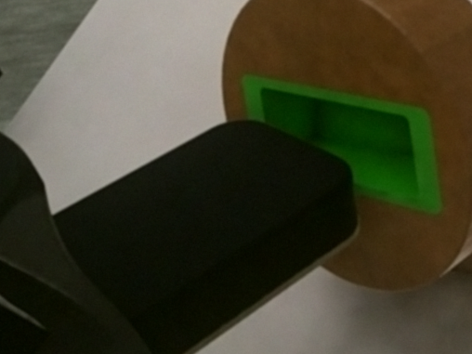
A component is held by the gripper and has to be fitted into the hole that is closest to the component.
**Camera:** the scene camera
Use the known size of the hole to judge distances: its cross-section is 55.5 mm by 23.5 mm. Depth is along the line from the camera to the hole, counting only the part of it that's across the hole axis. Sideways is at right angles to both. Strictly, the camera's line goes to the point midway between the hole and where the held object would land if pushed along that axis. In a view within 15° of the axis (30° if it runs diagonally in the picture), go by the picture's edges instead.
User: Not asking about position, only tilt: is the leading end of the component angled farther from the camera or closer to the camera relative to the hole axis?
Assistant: closer

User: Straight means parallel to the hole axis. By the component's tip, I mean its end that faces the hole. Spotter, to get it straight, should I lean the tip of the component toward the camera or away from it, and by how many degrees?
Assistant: Away from the camera, 6°

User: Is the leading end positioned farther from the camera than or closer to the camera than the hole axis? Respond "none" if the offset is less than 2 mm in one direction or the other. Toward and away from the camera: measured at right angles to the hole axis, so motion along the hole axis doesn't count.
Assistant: farther

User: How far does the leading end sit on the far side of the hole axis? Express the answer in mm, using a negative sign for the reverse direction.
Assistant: 4.9

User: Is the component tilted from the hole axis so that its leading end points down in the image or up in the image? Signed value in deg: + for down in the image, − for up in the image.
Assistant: -1

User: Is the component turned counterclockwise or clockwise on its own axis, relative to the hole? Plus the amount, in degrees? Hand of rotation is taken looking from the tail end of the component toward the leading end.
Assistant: 8° clockwise

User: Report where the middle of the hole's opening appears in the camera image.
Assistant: (335, 140)

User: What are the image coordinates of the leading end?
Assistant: (307, 165)

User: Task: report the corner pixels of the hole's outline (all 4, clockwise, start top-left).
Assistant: (258, 86), (409, 116), (420, 200), (271, 161)

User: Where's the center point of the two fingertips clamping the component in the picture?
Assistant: (42, 339)

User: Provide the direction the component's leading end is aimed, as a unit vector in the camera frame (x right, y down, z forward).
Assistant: [0.68, -0.38, 0.63]

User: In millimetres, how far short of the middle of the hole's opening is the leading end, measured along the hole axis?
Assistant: 8.6 mm

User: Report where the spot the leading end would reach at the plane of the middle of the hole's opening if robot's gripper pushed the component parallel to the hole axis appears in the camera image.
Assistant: (329, 153)

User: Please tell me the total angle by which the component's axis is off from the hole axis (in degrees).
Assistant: 6
